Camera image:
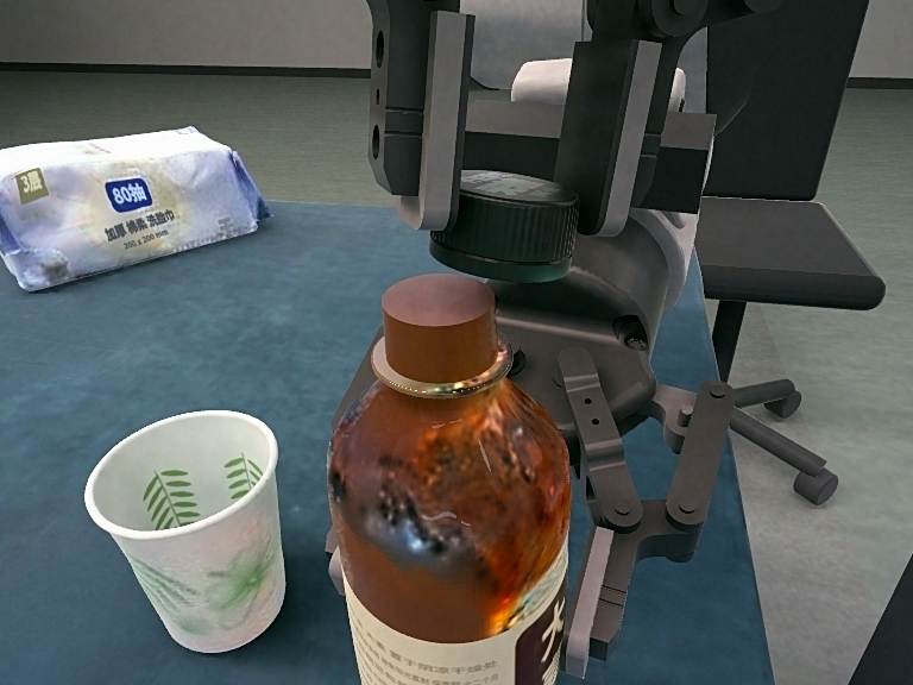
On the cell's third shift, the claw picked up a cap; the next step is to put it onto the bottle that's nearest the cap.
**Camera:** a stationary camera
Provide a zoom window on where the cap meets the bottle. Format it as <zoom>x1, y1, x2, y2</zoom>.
<zoom>270, 40, 710, 480</zoom>
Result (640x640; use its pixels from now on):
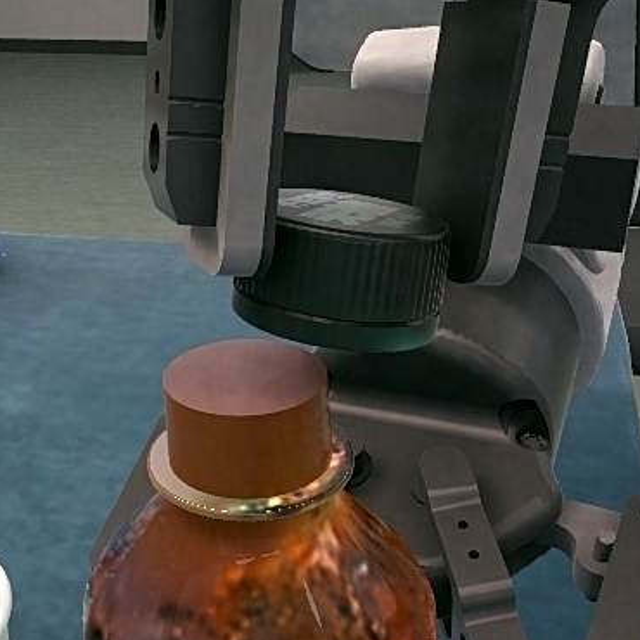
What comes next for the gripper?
Tilt the cap's upper end 8 degrees left and 7 degrees towards the camera, pivoting on its lower end. Move the cap 13.3 mm left and 2.3 mm towards the camera. Then slide it straight on.
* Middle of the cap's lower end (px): [333, 316]
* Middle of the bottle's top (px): [245, 374]
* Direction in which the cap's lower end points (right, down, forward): [-0.12, 0.90, 0.41]
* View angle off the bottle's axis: 63 degrees
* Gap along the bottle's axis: 8.3 mm
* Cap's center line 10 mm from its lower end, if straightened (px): [334, 252]
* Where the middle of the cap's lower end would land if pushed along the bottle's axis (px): [332, 366]
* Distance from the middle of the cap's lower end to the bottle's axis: 13.5 mm
